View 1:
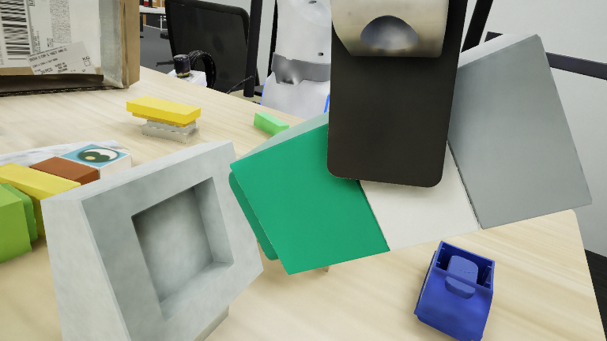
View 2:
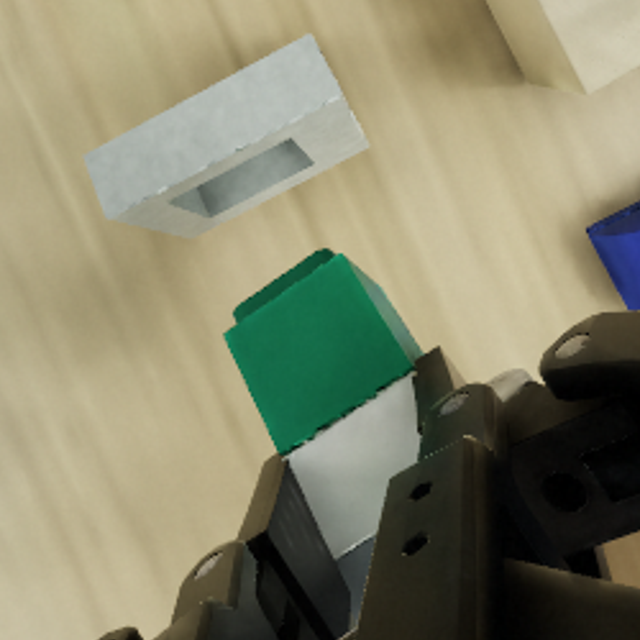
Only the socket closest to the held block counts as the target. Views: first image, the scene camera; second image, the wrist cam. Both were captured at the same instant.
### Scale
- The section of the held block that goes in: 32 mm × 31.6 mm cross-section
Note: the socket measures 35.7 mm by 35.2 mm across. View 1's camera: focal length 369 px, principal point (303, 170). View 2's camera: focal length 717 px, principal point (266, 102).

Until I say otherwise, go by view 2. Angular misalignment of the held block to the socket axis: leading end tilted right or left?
left
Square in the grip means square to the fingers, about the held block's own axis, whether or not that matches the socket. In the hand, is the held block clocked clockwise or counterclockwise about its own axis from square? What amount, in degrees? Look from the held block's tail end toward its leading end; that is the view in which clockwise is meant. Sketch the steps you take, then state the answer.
Across its leading end, its midline runs from (251, 322) to (342, 258)
Square in the fingers, that would run from (250, 322) to (343, 258)
So it's rolled about 1° counterclockwise
Answer: 1 degree counterclockwise
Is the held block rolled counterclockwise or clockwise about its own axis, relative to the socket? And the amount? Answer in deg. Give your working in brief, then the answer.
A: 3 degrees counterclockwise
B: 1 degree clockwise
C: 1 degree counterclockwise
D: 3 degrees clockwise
Across its leading end, its midline runs from (251, 322) to (342, 258)
Matched to the socket, that would run from (249, 321) to (343, 259)
So it's rolled about 3° counterclockwise
Answer: A
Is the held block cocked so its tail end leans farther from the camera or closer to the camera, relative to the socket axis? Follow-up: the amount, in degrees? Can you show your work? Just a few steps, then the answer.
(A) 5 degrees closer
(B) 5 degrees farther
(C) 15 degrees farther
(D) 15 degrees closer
If it were straight, the held block would be seen about 84° from end-on
It's seen about 69° from end-on
Its tail end leans 84 - 69 = 15° closer to the camera, so its leading end points farther from the camera
Answer: D
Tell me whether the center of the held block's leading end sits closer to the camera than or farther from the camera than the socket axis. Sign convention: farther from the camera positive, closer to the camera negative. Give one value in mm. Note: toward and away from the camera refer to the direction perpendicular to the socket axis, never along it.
-14.0
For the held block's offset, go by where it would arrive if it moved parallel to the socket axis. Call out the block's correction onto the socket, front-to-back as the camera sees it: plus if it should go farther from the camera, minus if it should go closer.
+14.0 mm
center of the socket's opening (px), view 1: (190, 243)
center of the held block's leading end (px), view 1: (268, 201)
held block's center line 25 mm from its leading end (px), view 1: (346, 174)
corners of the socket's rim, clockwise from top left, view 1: (129, 216), (212, 176), (235, 262), (164, 322)
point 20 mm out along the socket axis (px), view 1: (237, 246)
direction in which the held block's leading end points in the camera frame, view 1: [-0.85, 0.31, 0.42]
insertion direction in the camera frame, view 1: [-0.88, 0.05, 0.48]
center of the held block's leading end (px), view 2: (296, 290)
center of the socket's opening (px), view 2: (246, 181)
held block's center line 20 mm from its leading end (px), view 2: (338, 367)
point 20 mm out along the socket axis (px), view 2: (277, 249)
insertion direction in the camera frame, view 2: [-0.41, -0.84, 0.35]
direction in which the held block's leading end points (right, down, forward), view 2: [-0.44, -0.69, 0.57]
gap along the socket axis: 33.1 mm
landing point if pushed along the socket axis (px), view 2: (240, 168)
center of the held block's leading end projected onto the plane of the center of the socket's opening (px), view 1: (185, 202)
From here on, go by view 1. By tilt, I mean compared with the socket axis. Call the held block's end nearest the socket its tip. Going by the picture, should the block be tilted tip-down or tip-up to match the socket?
tip-up
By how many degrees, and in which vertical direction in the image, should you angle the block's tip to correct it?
16° up
